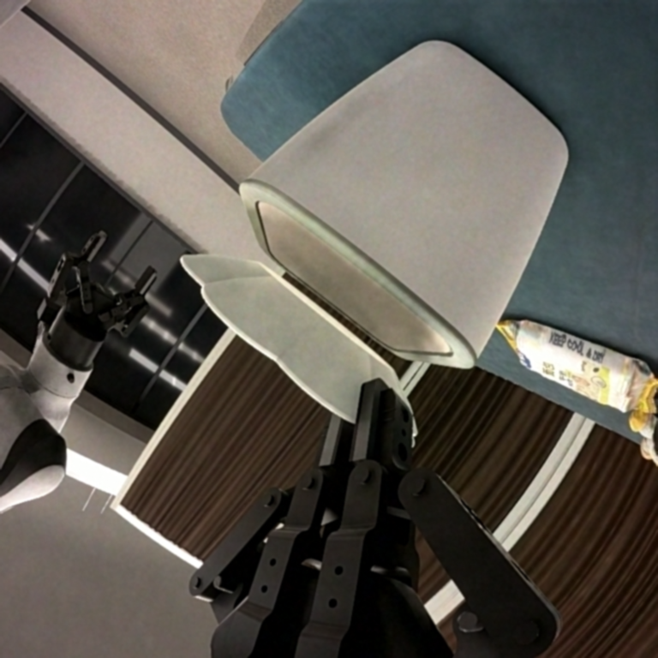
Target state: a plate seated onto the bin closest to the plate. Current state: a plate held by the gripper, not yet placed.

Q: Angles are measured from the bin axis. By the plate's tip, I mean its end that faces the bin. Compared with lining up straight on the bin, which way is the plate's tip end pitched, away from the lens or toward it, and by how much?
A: Toward the lens, 9°

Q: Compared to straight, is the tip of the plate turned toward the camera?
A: Yes

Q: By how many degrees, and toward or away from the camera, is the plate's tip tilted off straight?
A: 9 degrees, toward the camera.
